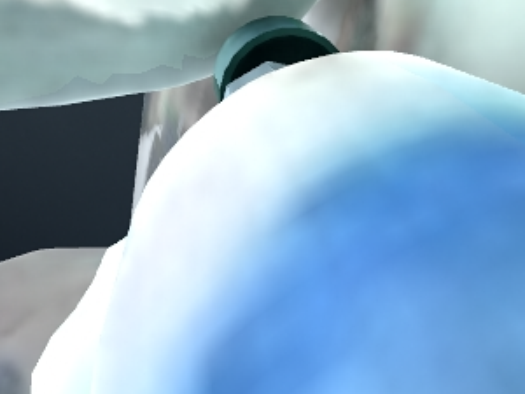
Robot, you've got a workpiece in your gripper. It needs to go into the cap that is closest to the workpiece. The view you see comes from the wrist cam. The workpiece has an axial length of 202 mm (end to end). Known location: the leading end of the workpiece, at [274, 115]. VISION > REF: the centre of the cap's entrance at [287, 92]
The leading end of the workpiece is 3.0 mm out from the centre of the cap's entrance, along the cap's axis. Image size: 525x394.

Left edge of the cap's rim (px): [227, 101]
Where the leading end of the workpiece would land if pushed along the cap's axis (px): [271, 110]
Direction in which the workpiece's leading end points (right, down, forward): [-0.35, -0.40, 0.85]
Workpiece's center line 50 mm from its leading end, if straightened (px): [346, 235]
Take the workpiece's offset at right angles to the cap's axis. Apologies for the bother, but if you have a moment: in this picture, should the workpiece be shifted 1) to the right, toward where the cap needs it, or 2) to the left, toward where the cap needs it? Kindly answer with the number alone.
1
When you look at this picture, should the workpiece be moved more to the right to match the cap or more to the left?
right
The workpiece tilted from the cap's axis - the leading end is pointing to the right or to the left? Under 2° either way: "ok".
ok
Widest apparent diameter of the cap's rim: 118 px
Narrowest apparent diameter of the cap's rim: 106 px
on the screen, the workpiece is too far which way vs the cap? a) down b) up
a
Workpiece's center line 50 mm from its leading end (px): [342, 238]
